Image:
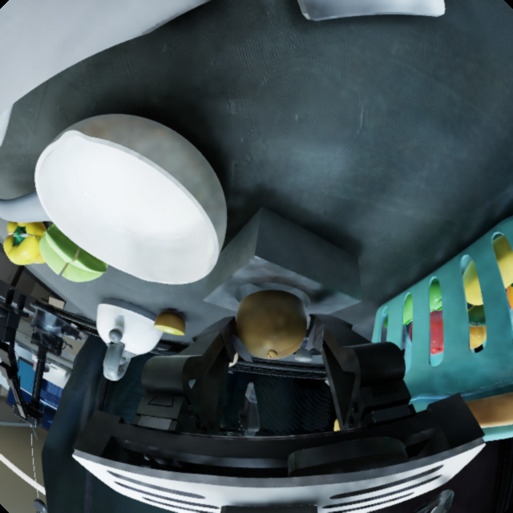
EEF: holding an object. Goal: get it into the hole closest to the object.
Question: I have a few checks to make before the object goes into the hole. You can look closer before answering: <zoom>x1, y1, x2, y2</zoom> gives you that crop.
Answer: <zoom>200, 250, 330, 380</zoom>
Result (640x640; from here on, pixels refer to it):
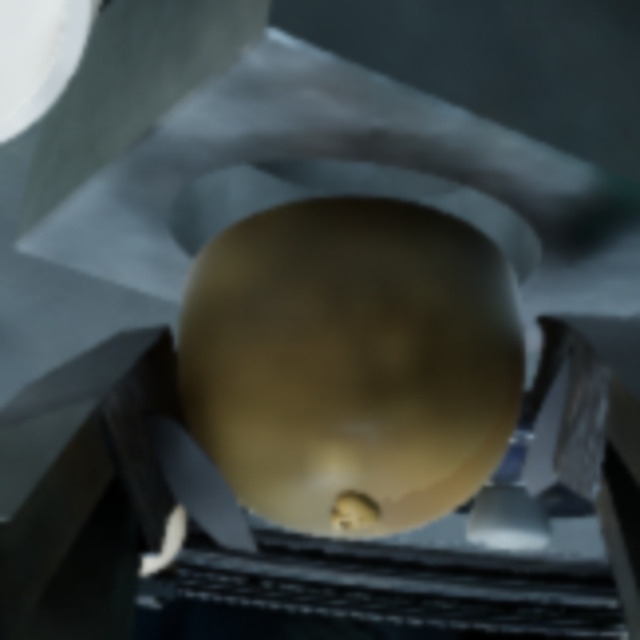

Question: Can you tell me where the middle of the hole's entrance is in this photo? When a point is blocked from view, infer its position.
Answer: (350, 247)

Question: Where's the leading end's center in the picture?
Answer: (347, 302)

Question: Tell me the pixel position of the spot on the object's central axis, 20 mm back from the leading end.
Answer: (352, 426)

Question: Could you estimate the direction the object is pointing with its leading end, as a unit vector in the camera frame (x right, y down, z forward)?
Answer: [0.00, -0.64, 0.77]

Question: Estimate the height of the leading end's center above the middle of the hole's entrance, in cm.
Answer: 0.71

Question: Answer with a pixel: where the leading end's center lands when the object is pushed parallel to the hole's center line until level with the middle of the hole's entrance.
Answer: (352, 255)

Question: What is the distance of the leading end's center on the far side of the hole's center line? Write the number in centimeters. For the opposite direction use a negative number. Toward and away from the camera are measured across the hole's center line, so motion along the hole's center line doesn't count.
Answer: 0.28

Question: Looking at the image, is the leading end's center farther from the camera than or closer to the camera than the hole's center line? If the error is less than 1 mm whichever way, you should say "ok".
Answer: Farther

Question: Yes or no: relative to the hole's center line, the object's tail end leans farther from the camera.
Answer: No

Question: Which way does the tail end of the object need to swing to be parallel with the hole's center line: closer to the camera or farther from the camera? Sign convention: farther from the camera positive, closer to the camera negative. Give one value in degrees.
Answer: 17
